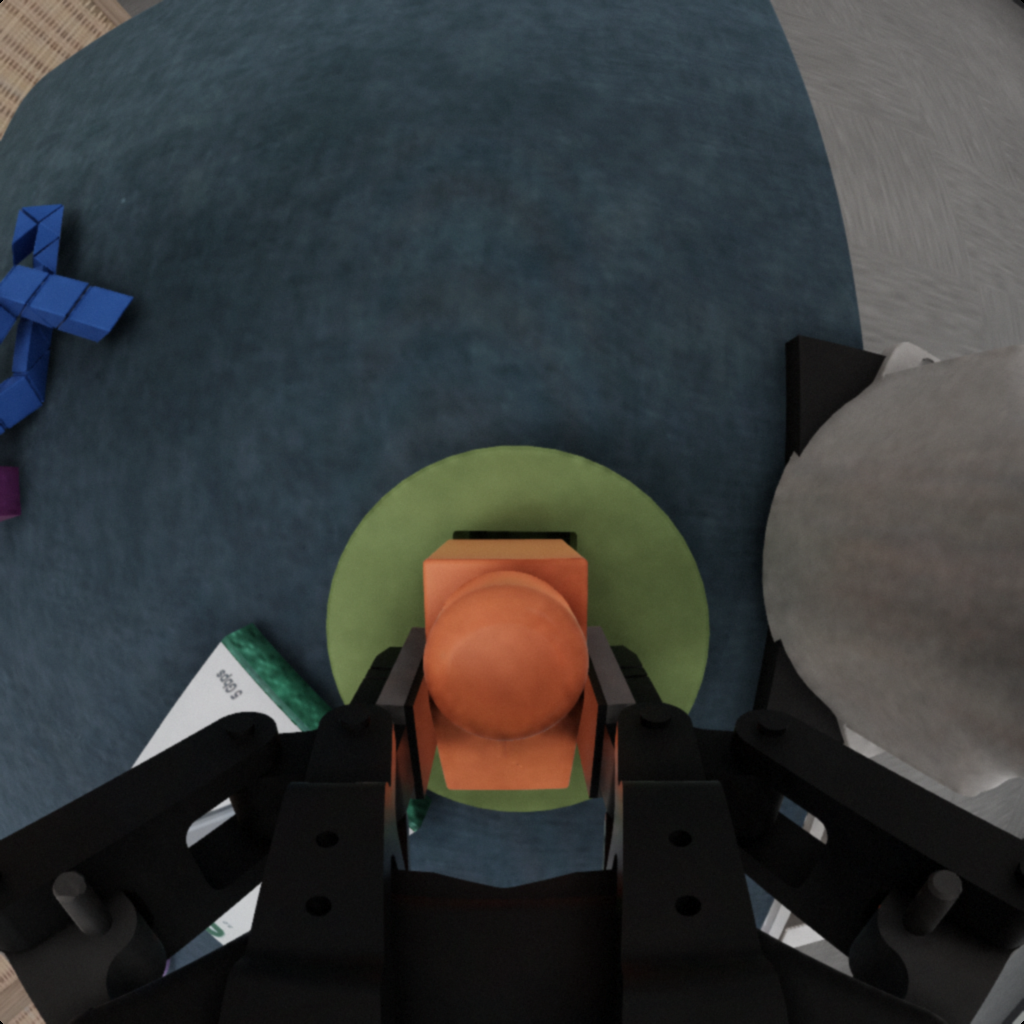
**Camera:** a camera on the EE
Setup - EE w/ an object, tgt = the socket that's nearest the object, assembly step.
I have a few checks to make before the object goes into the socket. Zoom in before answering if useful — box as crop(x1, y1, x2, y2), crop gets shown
crop(250, 410, 680, 840)
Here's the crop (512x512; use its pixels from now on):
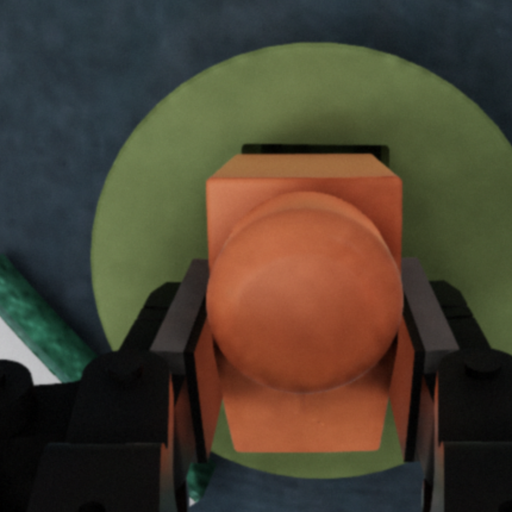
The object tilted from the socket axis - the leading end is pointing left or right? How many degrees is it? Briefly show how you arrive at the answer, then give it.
Leading end at (306, 292)
50 mm back along its center line: (302, 400)
If it were straight, that would be at (283, 395)
The difference has a component of 19.9 px right
At about 6.79 px/mm, that's 19.9 / 6.79 = 2.9 mm
Its rear end leans asin(2.9 / 50) = 3° that way, so its leading end points left
Final answer: Left, 3°
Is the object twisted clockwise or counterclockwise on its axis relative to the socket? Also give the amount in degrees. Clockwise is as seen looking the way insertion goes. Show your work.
Across its leading end, its midline runs from (237, 292) to (374, 291)
Matched to the socket, that would run from (237, 291) to (374, 292)
So it's rolled about 1° counterclockwise
Final answer: Counterclockwise, 1°
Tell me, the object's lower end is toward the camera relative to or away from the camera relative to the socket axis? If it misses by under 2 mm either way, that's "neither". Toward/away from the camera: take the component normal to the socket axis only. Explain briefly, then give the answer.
Leading end at (306, 292), socket at (314, 285)
Gap along the axis ≈ 4.1 mm
Pushed straight in, it lands at (307, 287)
Its miss has a component of 3.5 px away from the camera
Scale that way ≈ 4.03 px/mm
Offset = 3.5 / 4.03 = 0.9 mm
Final answer: neither
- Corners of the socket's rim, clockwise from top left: (241, 143), (389, 144), (381, 408), (246, 404)
